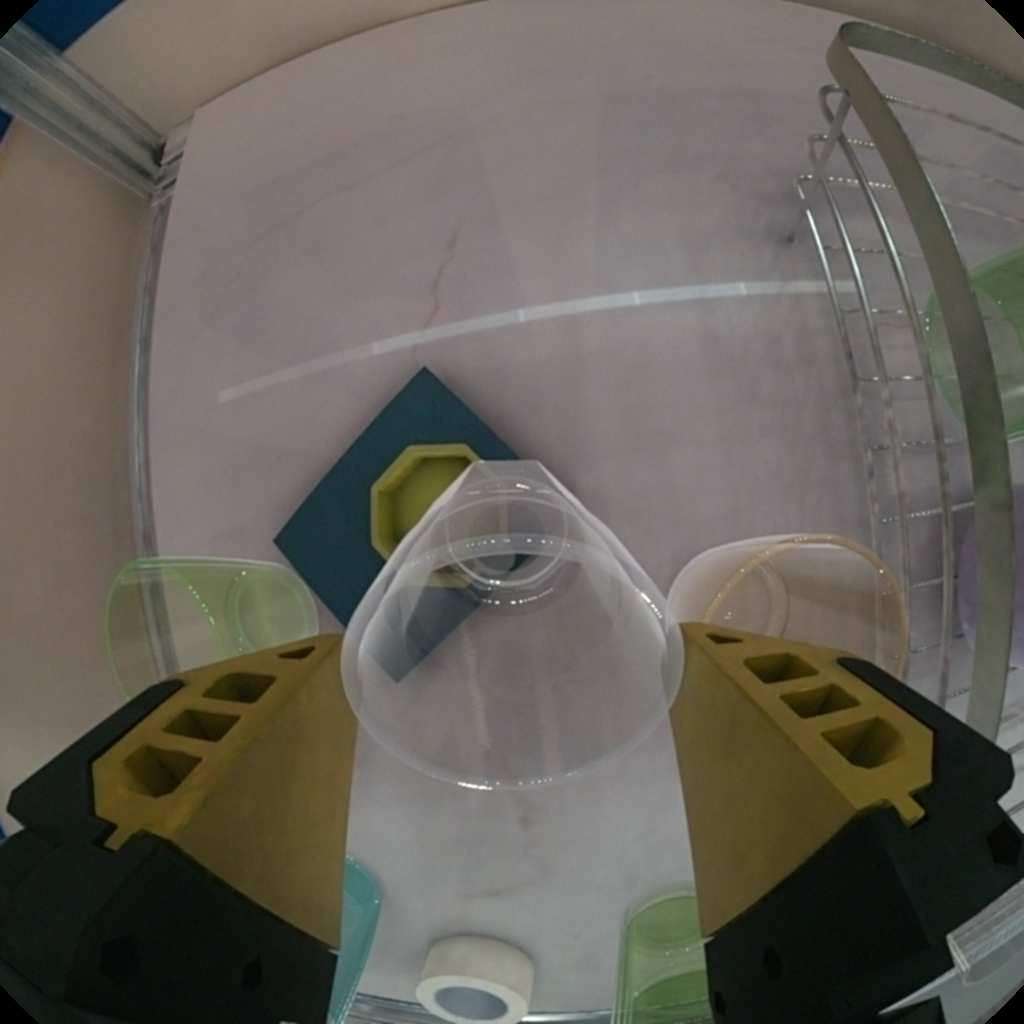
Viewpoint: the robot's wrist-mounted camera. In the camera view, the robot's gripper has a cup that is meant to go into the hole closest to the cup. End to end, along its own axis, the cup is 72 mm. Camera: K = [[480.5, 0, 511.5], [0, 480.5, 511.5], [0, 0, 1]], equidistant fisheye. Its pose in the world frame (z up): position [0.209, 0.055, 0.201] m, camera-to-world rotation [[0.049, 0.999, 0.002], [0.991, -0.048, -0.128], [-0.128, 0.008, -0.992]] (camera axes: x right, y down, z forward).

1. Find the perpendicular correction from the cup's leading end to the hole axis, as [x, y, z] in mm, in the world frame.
[-4.8, -30.7, 0.0]

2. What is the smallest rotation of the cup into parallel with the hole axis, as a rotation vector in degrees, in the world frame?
[8, -23, 0]

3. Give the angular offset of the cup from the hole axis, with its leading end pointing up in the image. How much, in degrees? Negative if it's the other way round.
+22

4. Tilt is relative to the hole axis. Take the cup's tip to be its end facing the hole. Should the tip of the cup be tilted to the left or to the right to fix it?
The tip should be tilted to the right.

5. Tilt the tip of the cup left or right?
Right

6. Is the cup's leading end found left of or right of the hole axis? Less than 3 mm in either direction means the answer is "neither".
right

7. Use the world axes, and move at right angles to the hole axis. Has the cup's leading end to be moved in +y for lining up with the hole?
no

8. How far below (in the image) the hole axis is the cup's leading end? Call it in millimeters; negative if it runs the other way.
+3.3

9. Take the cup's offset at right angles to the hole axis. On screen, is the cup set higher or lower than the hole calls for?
lower

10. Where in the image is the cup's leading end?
[506, 528]

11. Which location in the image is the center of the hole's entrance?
[436, 515]

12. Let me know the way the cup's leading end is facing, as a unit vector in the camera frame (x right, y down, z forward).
[-0.03, -0.39, 0.92]

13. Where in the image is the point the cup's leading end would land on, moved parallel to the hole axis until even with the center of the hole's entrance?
[517, 525]

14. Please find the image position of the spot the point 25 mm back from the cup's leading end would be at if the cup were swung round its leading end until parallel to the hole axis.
[492, 532]

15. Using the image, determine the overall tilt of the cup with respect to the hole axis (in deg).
24
